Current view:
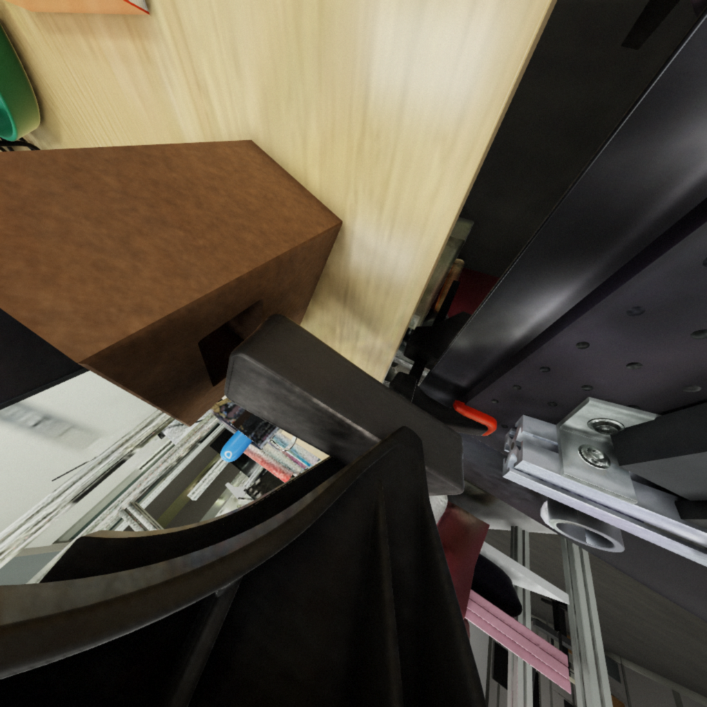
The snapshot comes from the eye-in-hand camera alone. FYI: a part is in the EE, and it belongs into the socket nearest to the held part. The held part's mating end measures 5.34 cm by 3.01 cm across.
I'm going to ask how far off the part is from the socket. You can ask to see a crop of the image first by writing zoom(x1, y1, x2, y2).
zoom(160, 260, 510, 610)
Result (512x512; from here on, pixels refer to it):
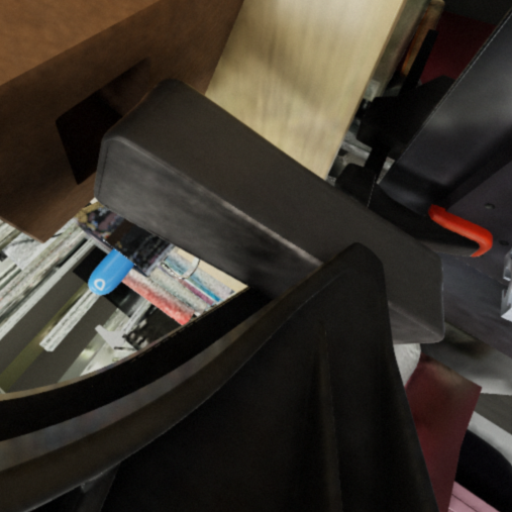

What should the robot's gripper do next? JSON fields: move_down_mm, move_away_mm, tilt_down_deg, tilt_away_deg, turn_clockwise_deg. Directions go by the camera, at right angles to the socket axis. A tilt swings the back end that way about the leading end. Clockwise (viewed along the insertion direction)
{"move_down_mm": 0.4, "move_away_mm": -3.0, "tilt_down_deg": 6, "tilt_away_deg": -3, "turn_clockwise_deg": -9}

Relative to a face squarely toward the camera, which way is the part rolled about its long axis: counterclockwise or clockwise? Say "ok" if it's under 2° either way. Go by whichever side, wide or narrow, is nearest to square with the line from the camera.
clockwise
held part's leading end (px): [123, 137]
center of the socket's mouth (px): [110, 129]
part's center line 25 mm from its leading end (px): [186, 176]
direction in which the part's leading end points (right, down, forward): [-0.81, -0.56, -0.17]
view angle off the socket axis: 71°
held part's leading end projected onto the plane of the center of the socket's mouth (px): [114, 130]
